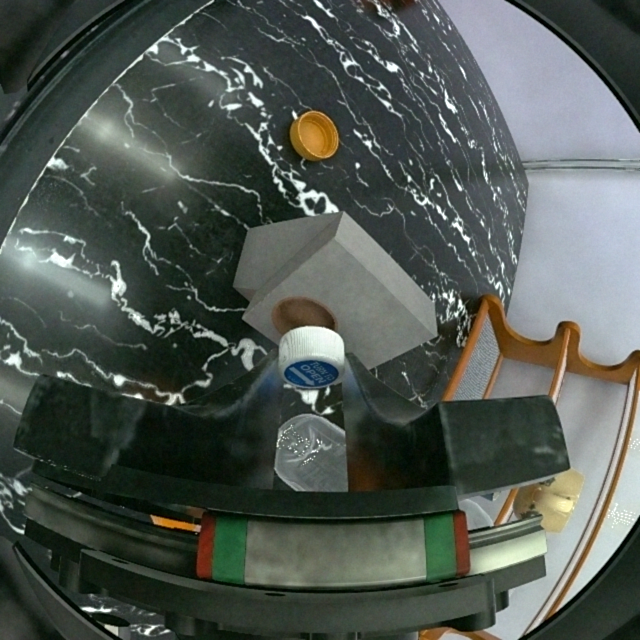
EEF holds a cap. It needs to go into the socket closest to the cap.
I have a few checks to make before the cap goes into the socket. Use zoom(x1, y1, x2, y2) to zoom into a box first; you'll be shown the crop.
zoom(250, 270, 390, 410)
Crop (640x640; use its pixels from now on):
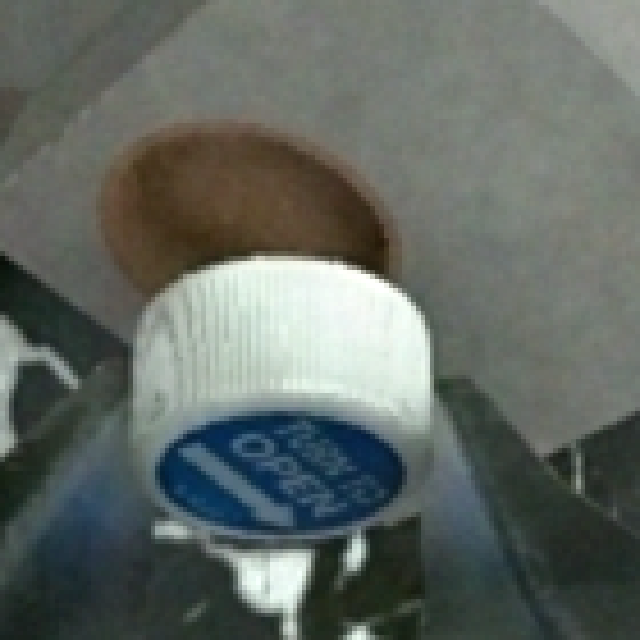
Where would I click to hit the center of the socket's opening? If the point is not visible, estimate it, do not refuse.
x=247, y=242
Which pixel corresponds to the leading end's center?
x=281, y=345
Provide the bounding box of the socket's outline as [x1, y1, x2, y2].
[110, 132, 389, 339]
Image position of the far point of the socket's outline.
x=222, y=330
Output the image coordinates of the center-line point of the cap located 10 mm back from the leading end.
x=281, y=428
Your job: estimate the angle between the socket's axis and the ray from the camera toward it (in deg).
46.8
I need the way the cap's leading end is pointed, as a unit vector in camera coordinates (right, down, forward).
[-0.01, -0.77, 0.63]
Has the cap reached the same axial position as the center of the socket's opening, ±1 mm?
No
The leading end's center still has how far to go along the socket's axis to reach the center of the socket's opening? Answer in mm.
11.8 mm
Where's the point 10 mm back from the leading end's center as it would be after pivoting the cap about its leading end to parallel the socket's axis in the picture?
x=260, y=420
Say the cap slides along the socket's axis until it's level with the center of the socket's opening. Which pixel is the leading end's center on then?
x=304, y=265
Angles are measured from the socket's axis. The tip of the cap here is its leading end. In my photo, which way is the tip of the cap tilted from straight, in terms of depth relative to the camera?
Toward the camera
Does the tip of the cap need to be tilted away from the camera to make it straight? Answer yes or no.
yes
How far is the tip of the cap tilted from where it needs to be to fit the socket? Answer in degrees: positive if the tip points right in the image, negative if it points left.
-13.0°
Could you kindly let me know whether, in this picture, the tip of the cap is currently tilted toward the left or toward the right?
The tip is tilted toward the left.
